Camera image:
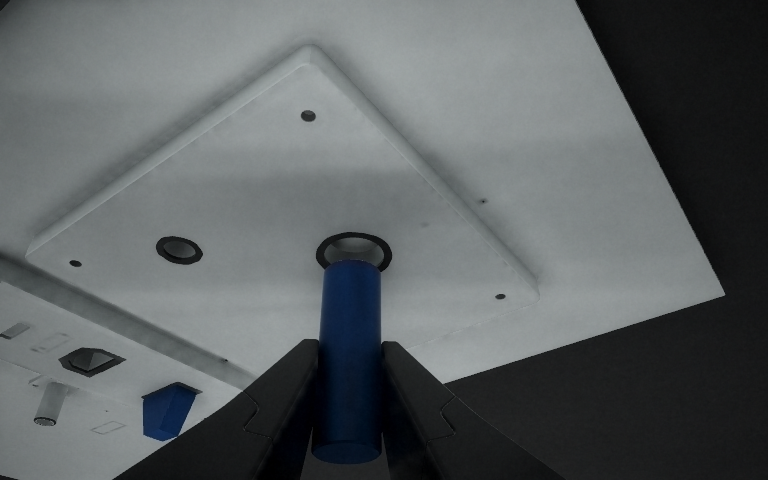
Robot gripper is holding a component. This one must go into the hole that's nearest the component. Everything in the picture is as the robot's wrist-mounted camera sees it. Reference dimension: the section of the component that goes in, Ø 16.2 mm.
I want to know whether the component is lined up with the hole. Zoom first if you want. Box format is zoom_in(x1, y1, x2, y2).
zoom_in(180, 150, 510, 480)
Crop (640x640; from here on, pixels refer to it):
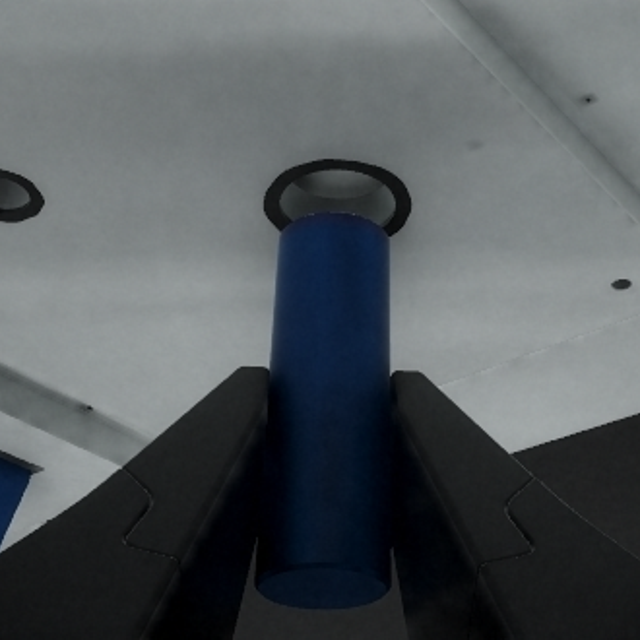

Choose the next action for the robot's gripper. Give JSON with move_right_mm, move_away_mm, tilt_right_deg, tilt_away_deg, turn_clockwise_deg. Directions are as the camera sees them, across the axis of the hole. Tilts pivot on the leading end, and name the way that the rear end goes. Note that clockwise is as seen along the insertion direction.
{"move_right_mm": 0.3, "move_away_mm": -0.2, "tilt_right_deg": 0, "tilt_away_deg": -1, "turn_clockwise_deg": 0}

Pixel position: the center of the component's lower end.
(334, 241)

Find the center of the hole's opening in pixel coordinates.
(337, 205)

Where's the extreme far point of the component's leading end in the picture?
(333, 272)

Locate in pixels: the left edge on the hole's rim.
(279, 204)

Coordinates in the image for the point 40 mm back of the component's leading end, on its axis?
(326, 510)

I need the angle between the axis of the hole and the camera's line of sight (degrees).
53°

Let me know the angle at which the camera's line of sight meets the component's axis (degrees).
56°

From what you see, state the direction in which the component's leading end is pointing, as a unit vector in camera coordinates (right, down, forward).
[-0.01, -0.79, 0.61]

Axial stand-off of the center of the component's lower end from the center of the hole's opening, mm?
6.4 mm

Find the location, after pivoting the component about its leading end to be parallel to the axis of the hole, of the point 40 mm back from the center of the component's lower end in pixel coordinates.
(326, 508)

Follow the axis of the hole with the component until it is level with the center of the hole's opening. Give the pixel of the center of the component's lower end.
(335, 206)

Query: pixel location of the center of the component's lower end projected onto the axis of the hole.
(336, 241)
